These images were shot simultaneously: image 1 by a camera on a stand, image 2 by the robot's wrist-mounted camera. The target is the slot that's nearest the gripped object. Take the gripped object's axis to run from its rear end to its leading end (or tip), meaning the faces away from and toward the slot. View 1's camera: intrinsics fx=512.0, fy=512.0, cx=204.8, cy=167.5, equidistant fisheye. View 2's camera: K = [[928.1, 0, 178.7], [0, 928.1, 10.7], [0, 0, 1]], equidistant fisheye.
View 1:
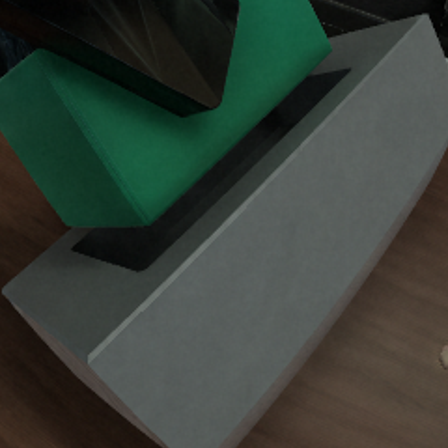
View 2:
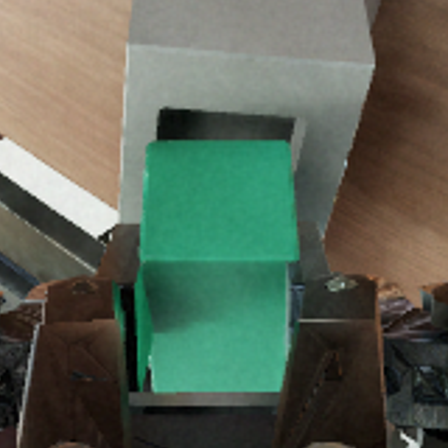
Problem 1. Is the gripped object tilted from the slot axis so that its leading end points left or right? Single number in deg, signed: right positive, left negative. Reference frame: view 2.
-1

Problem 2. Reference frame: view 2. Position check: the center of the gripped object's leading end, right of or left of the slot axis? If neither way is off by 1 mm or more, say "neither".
neither

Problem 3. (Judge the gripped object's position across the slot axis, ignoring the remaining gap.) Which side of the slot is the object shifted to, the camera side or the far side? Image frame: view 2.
The far side, 2 mm.

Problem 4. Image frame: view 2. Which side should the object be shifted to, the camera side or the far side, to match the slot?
The camera side, 2 mm.

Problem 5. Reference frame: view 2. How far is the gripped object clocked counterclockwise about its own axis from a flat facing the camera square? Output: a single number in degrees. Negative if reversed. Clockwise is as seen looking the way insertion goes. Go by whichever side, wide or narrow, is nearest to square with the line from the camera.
0

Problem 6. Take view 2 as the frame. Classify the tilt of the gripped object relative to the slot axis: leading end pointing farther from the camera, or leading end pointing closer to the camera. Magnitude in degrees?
closer, 1 degree

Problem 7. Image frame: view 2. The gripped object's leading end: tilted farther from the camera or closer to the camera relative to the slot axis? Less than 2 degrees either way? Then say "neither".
neither

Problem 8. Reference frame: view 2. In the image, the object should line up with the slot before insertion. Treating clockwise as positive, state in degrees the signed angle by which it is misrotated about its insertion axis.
-6°
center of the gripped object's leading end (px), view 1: [210, 132]
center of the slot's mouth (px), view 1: [216, 154]
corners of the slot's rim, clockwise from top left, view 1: [69, 249], [259, 86], [354, 66], [142, 273]
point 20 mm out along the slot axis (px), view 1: [163, 65]
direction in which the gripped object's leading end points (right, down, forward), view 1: [0.48, 0.82, 0.31]
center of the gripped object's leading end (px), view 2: [217, 230]
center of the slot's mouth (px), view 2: [217, 210]
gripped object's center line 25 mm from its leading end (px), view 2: [217, 328]
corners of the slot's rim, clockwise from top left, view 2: [158, 106], [308, 118], [264, 292], [142, 283]
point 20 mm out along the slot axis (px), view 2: [215, 285]
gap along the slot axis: 4 mm
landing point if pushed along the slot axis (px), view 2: [218, 215]
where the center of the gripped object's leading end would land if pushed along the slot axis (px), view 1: [221, 149]
